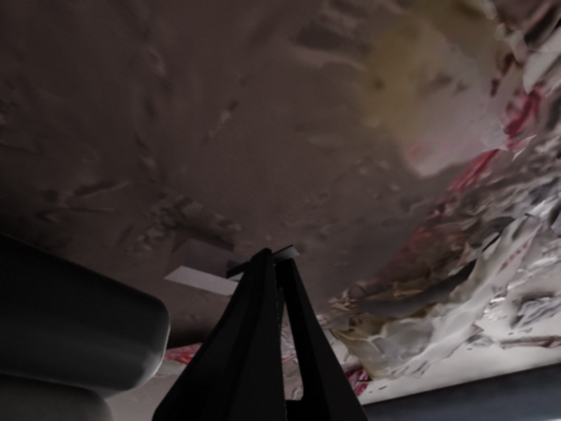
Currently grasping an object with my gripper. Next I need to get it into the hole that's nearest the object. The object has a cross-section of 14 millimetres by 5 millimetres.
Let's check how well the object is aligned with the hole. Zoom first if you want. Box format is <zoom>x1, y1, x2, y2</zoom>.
<zoom>170, 220, 270, 320</zoom>
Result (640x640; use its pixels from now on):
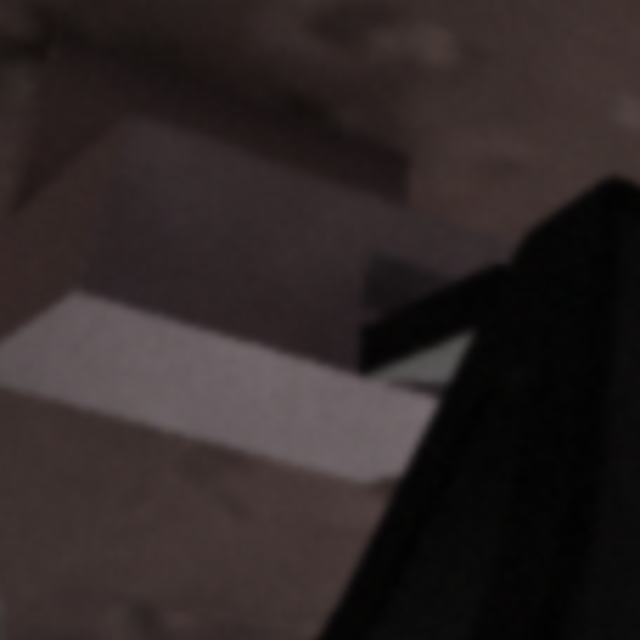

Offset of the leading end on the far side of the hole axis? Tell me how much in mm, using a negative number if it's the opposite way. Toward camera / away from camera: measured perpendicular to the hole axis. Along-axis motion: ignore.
-6.5

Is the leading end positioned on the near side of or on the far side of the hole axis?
Near side

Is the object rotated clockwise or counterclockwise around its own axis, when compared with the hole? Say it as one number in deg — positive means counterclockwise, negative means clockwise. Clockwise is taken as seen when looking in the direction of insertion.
13

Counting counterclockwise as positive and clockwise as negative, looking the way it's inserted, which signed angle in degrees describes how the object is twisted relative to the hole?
13°

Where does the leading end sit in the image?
(421, 357)

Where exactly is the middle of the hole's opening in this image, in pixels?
(431, 299)

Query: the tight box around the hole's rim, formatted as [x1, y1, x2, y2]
[359, 250, 499, 347]

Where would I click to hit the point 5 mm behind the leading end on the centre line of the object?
(443, 348)

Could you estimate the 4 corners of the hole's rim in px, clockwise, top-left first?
(372, 250), (499, 292), (488, 347), (359, 306)

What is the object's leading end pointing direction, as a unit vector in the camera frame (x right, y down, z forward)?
[-0.55, 0.36, 0.76]

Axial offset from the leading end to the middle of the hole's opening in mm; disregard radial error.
6.4 mm

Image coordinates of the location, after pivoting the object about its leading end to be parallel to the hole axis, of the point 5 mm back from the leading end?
(444, 348)

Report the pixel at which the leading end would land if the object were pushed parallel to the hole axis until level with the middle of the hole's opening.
(394, 367)

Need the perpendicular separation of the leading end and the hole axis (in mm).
8.2
